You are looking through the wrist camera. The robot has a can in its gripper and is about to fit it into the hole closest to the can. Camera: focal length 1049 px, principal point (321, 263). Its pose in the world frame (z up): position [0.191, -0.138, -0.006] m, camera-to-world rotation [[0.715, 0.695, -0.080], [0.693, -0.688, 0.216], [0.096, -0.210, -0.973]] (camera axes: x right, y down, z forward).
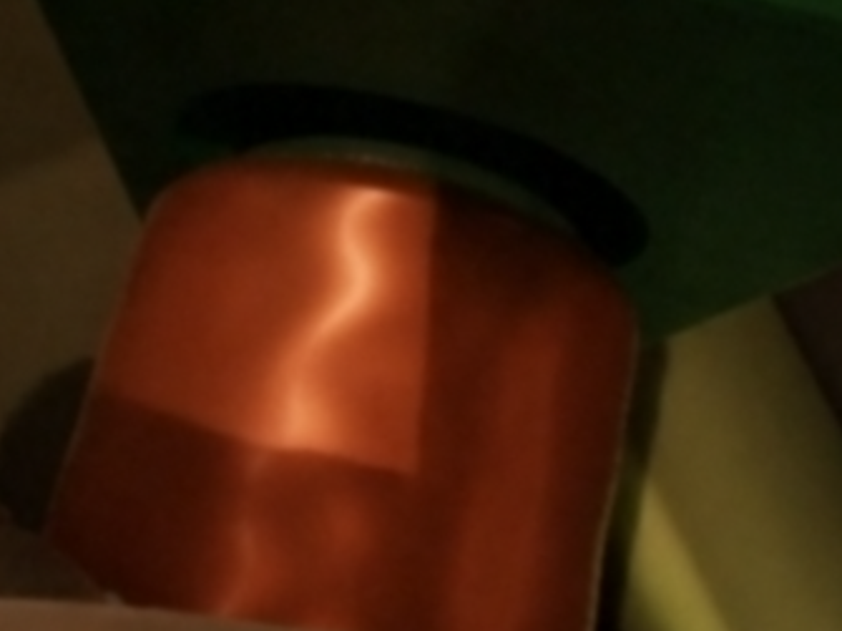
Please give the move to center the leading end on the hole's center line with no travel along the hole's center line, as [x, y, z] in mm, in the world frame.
[-0.4, -0.2, -3.0]

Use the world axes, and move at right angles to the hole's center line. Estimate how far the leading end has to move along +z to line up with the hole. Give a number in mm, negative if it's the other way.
-3.0

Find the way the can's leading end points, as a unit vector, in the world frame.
[-0.49, 0.87, -0.09]

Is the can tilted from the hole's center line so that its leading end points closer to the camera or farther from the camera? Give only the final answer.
farther

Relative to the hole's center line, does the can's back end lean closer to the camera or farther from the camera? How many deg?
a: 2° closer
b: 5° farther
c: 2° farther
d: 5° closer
d

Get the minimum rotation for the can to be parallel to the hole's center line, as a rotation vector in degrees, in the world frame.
[4, 2, 0]

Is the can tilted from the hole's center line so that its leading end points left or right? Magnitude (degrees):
left, 1°
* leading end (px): (401, 221)
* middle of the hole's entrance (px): (402, 196)
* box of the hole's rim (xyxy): [171, 83, 649, 277]
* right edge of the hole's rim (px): (640, 256)
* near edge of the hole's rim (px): (425, 103)
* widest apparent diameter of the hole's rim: 493 px
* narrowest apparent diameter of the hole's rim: 155 px
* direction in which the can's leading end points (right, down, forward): [0.25, -0.92, 0.31]
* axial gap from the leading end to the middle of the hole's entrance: 4.4 mm
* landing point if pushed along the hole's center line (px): (408, 191)
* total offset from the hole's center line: 3.1 mm
